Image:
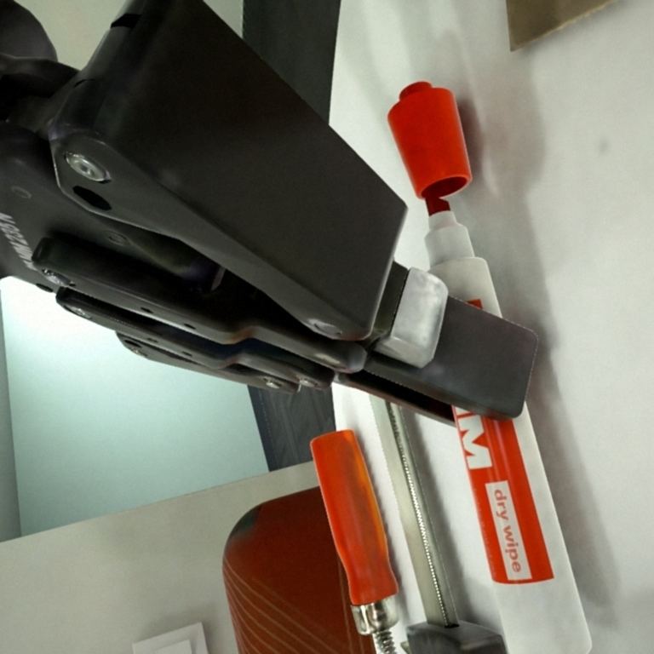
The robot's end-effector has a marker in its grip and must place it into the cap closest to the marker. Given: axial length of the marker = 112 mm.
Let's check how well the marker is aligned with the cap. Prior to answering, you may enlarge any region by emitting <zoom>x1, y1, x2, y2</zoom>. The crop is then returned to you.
<zoom>370, 160, 540, 330</zoom>
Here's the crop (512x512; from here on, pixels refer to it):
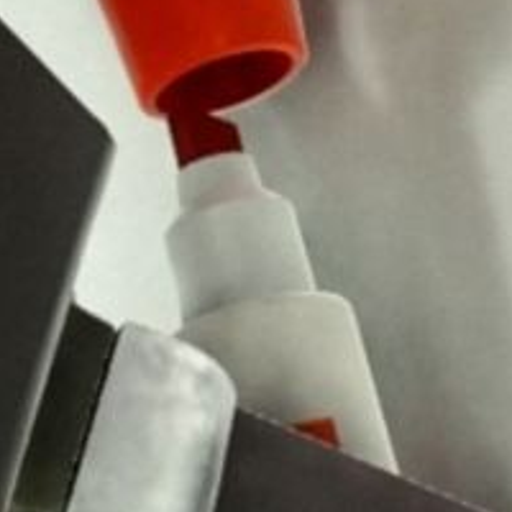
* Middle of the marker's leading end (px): [188, 109]
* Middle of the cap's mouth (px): [223, 83]
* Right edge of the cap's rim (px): [292, 60]
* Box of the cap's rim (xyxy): [154, 49, 292, 115]
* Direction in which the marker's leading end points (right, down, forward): [-0.20, -0.96, 0.20]

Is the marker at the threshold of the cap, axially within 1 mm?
Yes
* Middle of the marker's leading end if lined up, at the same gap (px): [225, 90]
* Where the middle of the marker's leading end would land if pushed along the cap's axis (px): [186, 103]
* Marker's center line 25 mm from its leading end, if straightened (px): [266, 379]

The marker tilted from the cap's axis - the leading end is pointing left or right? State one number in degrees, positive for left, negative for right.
-2

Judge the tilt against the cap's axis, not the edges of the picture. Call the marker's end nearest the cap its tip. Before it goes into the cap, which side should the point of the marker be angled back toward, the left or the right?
It should be angled back toward the left.

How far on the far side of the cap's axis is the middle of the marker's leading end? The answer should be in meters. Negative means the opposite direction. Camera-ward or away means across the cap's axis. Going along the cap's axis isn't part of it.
0.0017

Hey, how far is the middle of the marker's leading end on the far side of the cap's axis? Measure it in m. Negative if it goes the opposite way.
0.0017
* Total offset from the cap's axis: 0.0038 m
